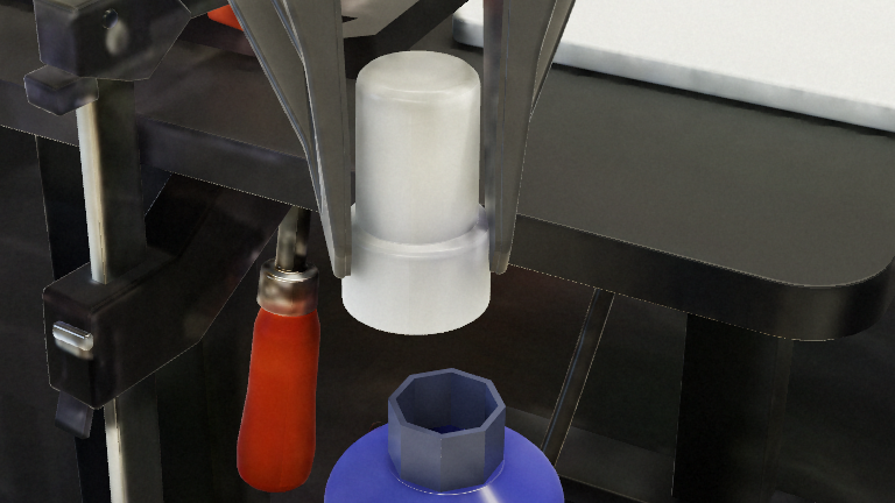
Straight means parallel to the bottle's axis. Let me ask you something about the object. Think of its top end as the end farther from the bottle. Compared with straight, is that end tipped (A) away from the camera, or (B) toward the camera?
A
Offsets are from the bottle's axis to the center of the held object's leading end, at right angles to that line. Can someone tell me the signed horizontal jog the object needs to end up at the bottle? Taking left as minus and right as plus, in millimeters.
+6.3 mm
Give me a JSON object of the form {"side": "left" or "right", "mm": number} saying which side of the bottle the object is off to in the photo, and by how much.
{"side": "left", "mm": 6.3}
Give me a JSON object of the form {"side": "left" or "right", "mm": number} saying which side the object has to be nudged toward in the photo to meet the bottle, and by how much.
{"side": "right", "mm": 6.3}
